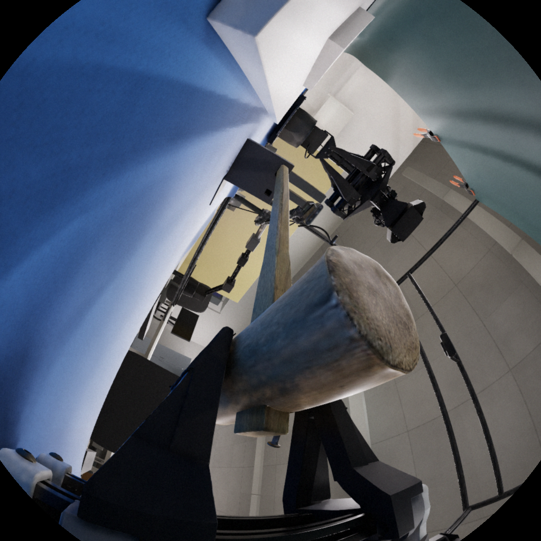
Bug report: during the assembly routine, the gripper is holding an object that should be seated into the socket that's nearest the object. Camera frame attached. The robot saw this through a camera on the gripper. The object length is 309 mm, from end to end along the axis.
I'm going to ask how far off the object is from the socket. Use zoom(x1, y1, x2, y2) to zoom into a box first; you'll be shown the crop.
zoom(230, 120, 330, 220)
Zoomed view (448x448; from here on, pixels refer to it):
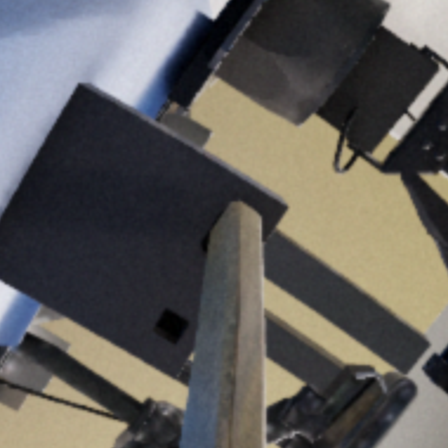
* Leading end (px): (235, 227)
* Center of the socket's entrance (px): (226, 240)
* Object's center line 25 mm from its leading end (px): (234, 251)
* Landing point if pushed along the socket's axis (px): (235, 222)
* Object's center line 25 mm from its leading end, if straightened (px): (238, 239)
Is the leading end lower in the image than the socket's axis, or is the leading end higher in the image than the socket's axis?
Higher
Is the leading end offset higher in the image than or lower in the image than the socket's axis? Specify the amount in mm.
Higher, 5.9 mm
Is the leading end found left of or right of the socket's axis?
Right
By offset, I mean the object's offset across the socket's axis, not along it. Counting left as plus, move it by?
2.6 mm
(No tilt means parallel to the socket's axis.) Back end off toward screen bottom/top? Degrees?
Toward screen bottom, 9°
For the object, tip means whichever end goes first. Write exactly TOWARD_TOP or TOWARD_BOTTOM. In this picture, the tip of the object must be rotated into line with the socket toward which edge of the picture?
TOWARD_BOTTOM
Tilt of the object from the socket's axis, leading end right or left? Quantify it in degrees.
Right, 3°
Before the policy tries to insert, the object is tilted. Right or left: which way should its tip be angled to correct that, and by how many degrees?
Left, 3 degrees
